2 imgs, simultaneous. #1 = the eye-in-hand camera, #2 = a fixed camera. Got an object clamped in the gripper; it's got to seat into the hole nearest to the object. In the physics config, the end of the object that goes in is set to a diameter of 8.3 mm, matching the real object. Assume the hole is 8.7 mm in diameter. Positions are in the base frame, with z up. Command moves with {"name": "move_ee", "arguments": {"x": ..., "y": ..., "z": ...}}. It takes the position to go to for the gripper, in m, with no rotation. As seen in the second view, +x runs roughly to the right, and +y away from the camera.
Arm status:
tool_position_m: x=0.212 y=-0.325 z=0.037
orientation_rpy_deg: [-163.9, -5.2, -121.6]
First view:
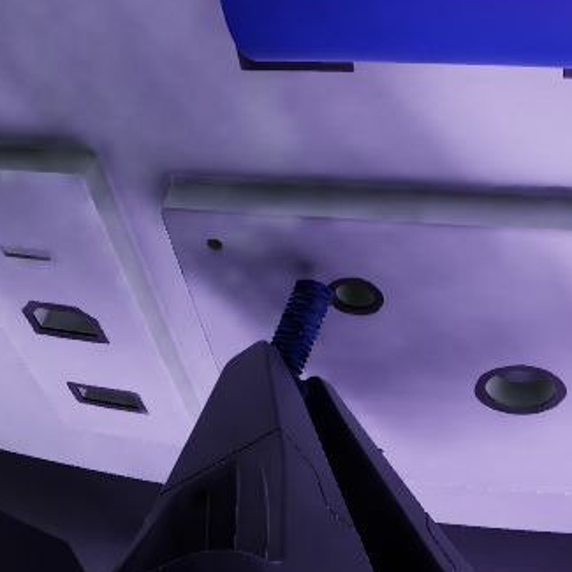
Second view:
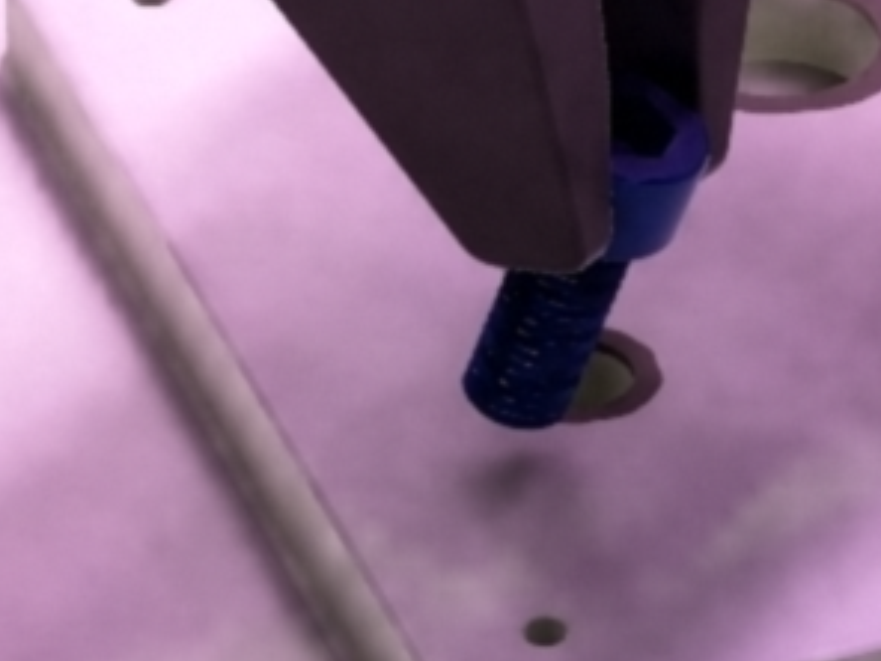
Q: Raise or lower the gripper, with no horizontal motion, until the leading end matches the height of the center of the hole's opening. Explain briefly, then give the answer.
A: Now at x=0.212 y=-0.325 z=0.037
Move by x=0.000 y=0.000 z=-0.005
x: 0.212 + 0.000 = 0.212
y: -0.325 + 0.000 = -0.325
z: 0.037 - 0.005 = 0.032
Final answer: {"name": "move_ee", "arguments": {"x": 0.212, "y": -0.325, "z": 0.032}}
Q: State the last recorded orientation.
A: [-163.9, -5.2, -121.6]
